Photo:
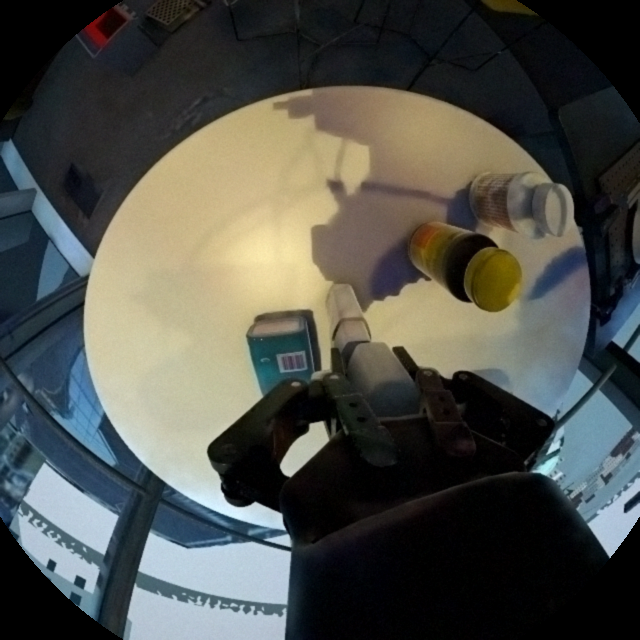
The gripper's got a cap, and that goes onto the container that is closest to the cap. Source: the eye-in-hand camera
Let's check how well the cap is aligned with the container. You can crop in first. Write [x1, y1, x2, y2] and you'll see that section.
[300, 300, 460, 460]
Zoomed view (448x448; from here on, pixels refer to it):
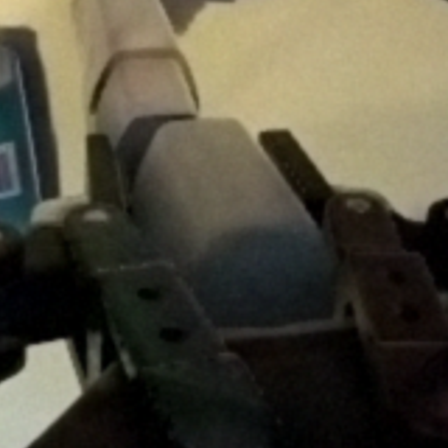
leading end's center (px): (195, 219)
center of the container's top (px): (159, 191)
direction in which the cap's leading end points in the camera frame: [-0.04, -0.28, 0.96]
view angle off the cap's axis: 32°
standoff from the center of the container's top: 12.5 mm
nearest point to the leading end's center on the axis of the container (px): (168, 227)
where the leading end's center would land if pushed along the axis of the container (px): (185, 183)

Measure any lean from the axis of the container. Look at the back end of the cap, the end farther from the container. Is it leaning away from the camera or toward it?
Toward it

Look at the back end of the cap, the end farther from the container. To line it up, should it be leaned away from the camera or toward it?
Away

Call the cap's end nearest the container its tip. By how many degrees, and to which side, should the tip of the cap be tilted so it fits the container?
3° to the right

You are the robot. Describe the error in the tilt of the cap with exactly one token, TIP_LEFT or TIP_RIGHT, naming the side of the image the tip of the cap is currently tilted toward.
TIP_LEFT

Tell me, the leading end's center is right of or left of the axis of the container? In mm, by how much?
5.8 mm right

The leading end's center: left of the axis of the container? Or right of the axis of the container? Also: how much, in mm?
5.8 mm right
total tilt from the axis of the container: 10°
